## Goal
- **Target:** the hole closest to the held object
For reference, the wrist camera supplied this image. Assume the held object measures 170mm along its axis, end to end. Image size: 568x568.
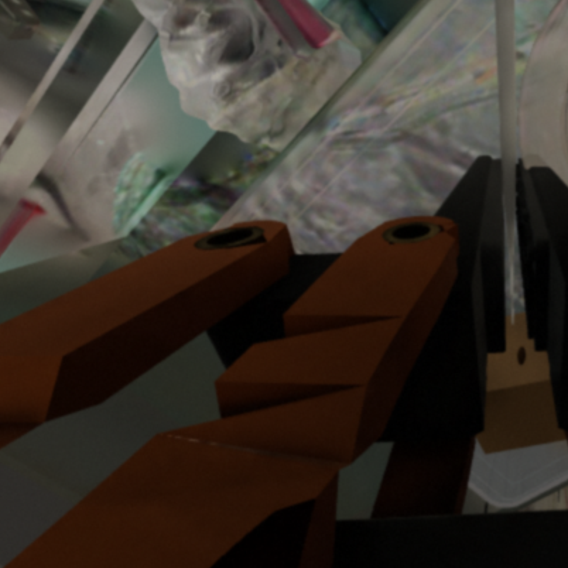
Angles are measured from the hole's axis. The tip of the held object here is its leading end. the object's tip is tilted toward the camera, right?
no
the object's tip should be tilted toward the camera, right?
yes
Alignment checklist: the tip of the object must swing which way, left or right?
right
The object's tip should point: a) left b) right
b
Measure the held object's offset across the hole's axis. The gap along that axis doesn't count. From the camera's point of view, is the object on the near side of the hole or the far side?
The far side.
